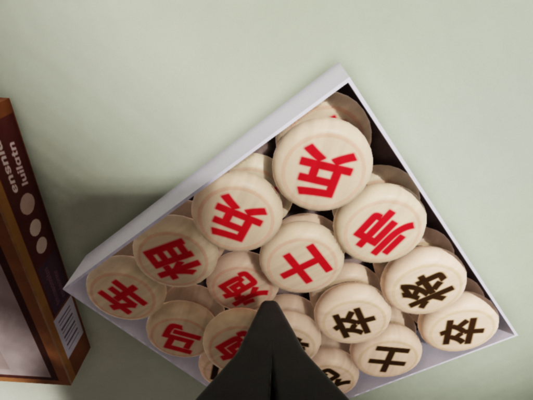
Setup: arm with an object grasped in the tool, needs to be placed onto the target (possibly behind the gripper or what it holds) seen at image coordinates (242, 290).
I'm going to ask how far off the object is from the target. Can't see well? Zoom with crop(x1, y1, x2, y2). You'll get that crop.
crop(190, 220, 360, 390)
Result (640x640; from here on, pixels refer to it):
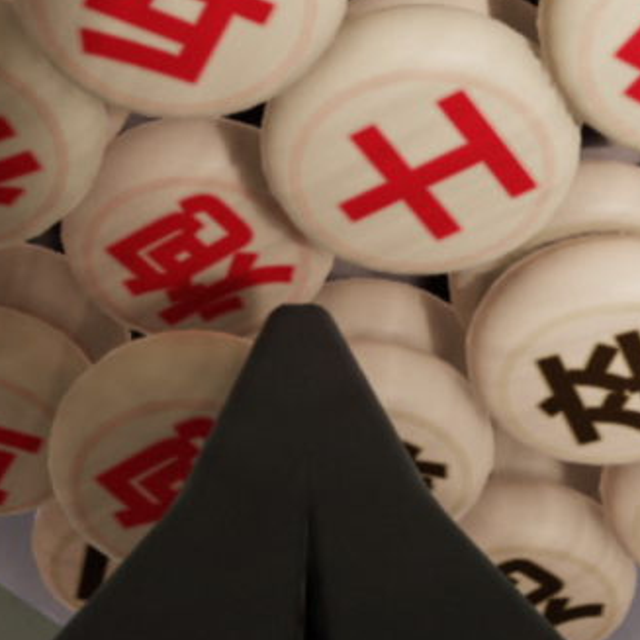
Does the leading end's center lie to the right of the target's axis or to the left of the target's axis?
Right
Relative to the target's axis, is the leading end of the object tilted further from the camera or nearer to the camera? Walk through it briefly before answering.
If it were straight, the object would be seen about 53° from end-on
It's seen about 46° from end-on
Its rear end leans 53 - 46 = 7° nearer to the camera, so its leading end points further from the camera
So: Further
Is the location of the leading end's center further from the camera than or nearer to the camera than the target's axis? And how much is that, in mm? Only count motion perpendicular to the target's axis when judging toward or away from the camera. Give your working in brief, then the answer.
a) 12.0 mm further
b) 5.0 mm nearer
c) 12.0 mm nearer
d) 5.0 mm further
Leading end at (198, 424), target at (195, 264)
Gap along the axis ≈ 8.7 mm
Pushed straight on, it lands at (206, 351)
Its miss has a component of 85.4 px further from the camera
Scale that way ≈ 7.1 px/mm
Offset = 85.4 / 7.1 = 12.0 mm
So: a
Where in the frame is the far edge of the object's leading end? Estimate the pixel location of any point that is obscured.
(187, 519)
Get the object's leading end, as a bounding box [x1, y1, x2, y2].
[66, 320, 331, 519]
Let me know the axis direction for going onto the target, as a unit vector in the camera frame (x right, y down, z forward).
[0.03, -0.53, 0.85]
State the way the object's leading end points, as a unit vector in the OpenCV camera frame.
[0.02, -0.42, 0.91]
